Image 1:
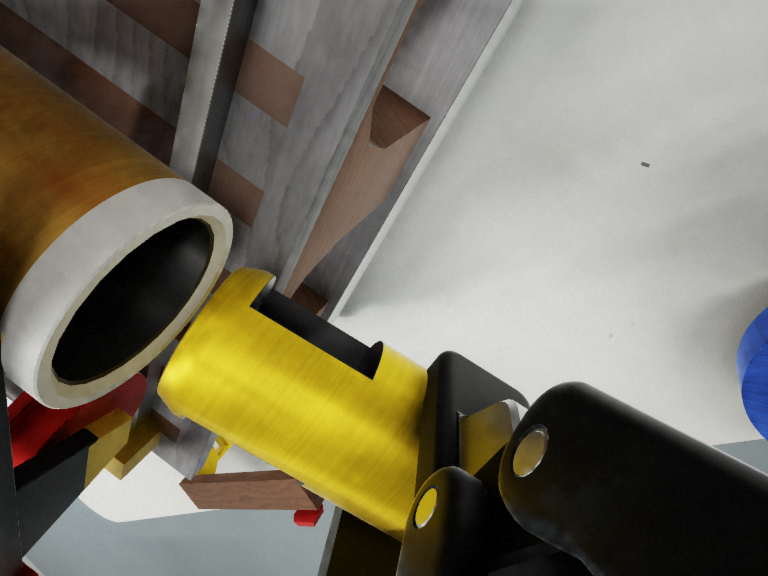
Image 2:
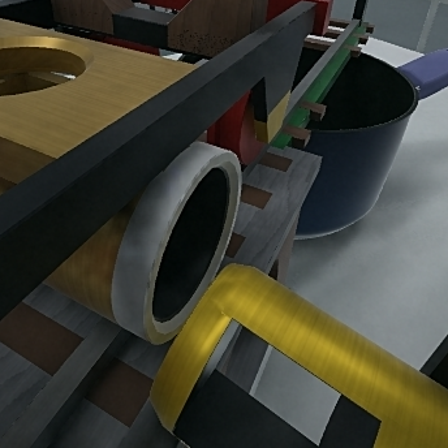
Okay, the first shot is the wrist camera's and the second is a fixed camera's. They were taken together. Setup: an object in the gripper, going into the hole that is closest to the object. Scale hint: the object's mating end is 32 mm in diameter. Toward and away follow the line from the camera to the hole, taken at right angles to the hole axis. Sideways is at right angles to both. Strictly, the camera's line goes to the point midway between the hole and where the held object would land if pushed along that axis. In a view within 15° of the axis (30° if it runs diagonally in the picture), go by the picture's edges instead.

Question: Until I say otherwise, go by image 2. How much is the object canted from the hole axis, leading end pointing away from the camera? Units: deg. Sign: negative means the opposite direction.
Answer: -6

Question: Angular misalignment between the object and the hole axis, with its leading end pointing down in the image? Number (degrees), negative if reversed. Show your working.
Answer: Leading end at (194, 327)
30 mm back along its center line: (336, 430)
If it were straight, that would be at (347, 407)
The difference has a component of 28.0 px down in the image
At about 6.54 px/mm, that's 28.0 / 6.54 = 4.3 mm
Its back end leans asin(4.3 / 30) = 8° that way, so its leading end points up in the image
=> -8

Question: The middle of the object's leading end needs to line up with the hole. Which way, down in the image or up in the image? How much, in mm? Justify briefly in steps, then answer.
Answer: Leading end at (194, 327), hole at (200, 243)
Gap along the axis ≈ 5.1 mm
Pushed straight in, it lands at (172, 315)
Its miss has a component of 77.3 px down in the image
Scale that way ≈ 5.16 px/mm
Offset = 77.3 / 5.16 = 15.0 mm
=> up, 15.0 mm

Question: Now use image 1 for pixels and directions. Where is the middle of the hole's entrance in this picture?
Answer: (147, 306)

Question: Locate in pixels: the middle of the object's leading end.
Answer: (202, 328)

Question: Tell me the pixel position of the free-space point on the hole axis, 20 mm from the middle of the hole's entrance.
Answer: (245, 377)

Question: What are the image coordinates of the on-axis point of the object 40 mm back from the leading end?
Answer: (375, 430)

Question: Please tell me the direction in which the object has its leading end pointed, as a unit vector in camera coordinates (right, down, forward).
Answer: [-0.84, -0.53, -0.12]

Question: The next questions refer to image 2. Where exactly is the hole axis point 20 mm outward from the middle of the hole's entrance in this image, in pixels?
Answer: (292, 283)

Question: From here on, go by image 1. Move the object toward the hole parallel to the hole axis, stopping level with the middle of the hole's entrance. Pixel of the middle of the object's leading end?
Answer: (181, 313)
